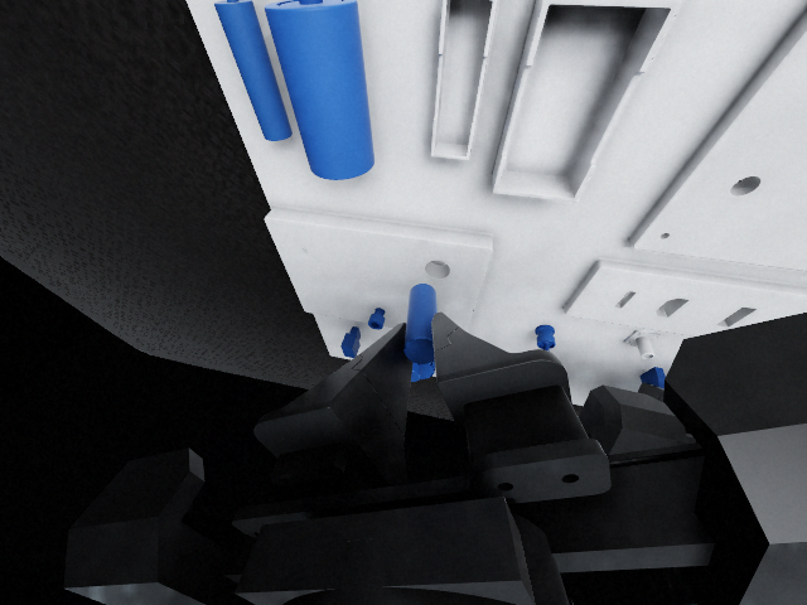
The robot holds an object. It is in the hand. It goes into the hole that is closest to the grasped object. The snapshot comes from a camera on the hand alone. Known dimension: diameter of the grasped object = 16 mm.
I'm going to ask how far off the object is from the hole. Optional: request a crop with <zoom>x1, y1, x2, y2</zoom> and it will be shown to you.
<zoom>350, 190, 550, 390</zoom>
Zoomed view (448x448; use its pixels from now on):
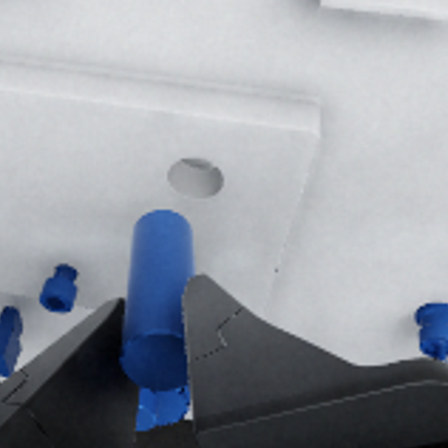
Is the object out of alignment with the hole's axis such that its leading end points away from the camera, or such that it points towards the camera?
Away
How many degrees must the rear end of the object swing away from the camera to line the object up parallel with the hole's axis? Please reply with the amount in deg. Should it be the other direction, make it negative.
20
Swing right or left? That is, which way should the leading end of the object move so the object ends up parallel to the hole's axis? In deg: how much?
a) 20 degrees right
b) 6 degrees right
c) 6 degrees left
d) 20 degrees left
b
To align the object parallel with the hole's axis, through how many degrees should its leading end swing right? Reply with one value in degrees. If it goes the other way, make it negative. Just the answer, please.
6
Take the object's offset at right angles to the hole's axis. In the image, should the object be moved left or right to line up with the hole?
Right
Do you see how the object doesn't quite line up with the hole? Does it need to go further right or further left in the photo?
It needs to go further right.
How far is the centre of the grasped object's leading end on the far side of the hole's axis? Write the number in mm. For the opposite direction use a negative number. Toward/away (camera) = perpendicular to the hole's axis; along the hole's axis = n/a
-9
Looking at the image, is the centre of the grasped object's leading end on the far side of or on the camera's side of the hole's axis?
Camera's side
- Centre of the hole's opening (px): (195, 179)
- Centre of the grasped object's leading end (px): (162, 235)
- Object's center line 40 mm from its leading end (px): (161, 333)
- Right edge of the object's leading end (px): (192, 240)
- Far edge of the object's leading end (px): (158, 261)
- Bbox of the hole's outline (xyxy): [167, 158, 223, 199]
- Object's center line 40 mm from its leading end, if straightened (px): (132, 369)
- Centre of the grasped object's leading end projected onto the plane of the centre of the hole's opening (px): (180, 155)
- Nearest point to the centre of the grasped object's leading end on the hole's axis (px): (179, 260)
